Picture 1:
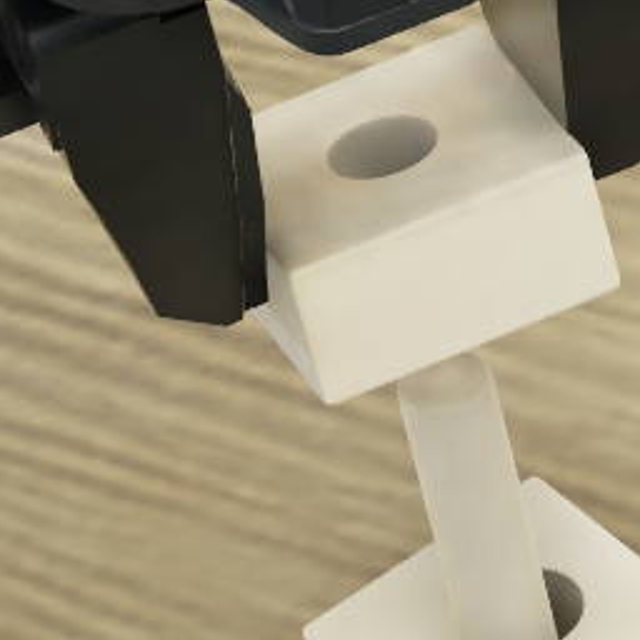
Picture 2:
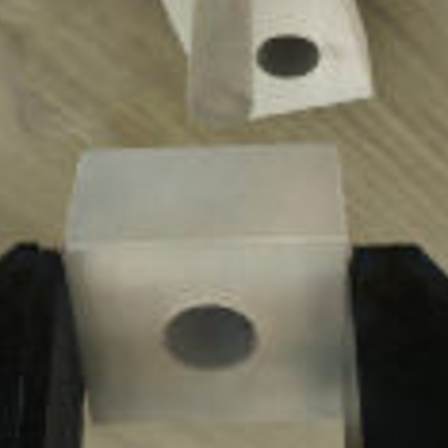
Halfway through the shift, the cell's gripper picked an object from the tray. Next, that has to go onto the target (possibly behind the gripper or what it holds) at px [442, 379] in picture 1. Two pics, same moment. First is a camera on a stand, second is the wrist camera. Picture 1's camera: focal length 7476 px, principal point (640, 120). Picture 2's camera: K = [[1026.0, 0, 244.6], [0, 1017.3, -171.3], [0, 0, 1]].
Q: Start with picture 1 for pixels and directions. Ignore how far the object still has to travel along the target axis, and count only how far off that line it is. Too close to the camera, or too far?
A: Too close.

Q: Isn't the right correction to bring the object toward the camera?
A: No

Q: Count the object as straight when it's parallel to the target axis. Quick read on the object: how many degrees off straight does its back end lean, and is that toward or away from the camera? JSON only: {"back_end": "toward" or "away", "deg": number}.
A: {"back_end": "away", "deg": 10.5}

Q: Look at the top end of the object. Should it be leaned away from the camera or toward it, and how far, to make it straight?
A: Toward the camera, 10.5 degrees
